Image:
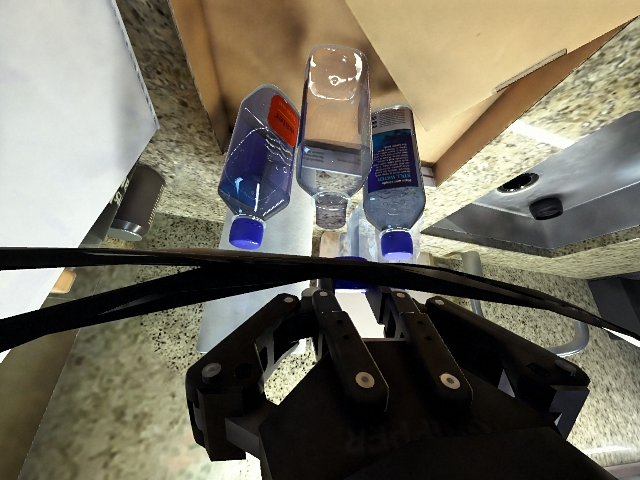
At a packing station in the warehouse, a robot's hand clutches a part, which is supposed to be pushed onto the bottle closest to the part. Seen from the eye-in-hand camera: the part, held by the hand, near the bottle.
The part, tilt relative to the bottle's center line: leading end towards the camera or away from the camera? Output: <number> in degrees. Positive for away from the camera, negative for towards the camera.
-5.7
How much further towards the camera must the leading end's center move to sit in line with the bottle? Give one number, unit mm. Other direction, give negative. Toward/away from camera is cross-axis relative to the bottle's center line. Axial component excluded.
1
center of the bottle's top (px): (330, 223)
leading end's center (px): (347, 260)
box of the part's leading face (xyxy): [327, 256, 368, 264]
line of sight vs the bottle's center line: 63.5°
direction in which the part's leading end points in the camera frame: [0.02, -0.96, 0.29]
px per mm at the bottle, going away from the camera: 0.6
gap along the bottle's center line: 29 mm
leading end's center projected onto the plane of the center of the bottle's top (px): (347, 224)
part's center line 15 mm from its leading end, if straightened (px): (347, 280)
